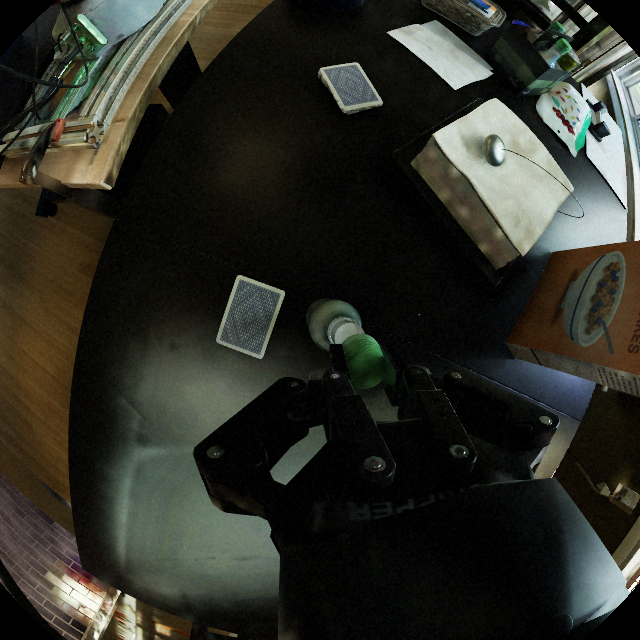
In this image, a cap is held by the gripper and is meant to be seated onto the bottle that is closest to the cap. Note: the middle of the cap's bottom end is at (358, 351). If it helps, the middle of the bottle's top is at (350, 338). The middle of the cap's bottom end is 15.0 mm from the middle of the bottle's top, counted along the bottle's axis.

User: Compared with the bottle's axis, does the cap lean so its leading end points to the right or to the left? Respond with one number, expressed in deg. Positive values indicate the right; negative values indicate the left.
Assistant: +2
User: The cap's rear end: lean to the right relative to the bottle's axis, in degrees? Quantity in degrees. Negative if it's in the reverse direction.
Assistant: -2
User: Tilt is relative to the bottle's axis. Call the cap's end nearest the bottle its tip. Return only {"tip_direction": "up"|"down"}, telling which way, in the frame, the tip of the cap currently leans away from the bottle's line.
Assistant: {"tip_direction": "up"}
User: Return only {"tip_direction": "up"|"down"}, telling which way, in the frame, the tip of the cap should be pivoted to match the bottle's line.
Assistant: {"tip_direction": "down"}
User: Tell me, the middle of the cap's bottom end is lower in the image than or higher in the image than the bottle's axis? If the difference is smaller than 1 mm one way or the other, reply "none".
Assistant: lower
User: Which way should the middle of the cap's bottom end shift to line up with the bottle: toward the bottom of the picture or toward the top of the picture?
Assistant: up
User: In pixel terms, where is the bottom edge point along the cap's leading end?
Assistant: (357, 368)
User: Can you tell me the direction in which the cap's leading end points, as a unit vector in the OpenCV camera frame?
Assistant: [-0.04, -0.40, 0.92]
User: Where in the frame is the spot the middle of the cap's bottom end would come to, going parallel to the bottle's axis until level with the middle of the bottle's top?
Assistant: (354, 347)
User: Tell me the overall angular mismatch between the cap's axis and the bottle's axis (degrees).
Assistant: 18
